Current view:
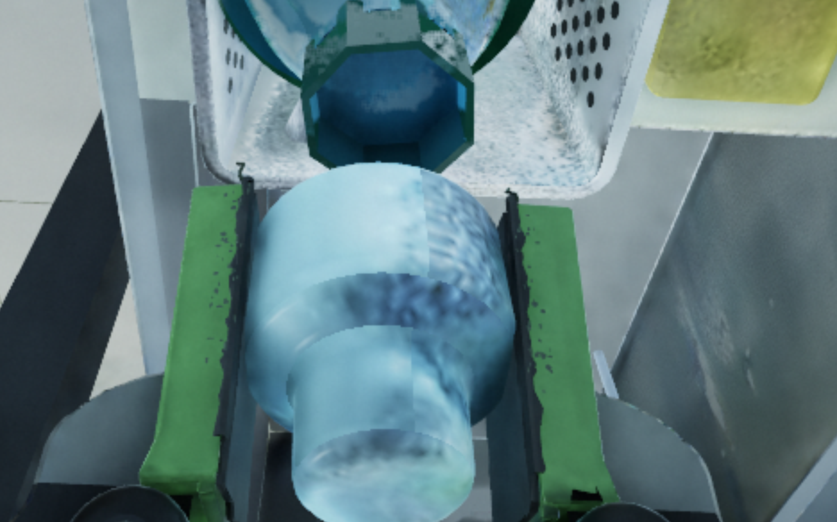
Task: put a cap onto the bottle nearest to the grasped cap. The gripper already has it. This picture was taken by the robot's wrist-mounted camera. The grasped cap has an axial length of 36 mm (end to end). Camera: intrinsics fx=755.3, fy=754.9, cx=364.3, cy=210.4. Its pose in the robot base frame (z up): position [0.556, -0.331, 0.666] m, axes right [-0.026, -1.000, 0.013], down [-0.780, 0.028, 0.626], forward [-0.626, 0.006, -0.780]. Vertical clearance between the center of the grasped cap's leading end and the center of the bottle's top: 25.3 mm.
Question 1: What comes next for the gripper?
Move the cap 3 mm right and 7 mm towards the camera. Then guide it straight on.

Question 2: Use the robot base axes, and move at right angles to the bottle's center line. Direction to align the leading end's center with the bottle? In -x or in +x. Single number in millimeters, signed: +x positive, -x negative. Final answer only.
+7

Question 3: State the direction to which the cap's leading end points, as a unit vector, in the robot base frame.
[-0.02, 0.00, -1.00]

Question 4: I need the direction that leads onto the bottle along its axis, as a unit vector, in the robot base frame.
[0.00, 0.00, -1.00]

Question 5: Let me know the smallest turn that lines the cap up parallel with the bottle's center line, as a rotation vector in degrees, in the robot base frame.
[0, -1, 0]

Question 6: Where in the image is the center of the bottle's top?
(389, 121)

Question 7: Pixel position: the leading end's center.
(376, 260)

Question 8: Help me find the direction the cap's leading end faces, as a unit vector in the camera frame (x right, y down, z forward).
[-0.01, -0.61, 0.79]

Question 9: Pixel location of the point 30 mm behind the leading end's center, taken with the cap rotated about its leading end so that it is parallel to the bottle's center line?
(383, 445)

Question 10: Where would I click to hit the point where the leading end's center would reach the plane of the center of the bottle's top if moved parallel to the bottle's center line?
(372, 157)
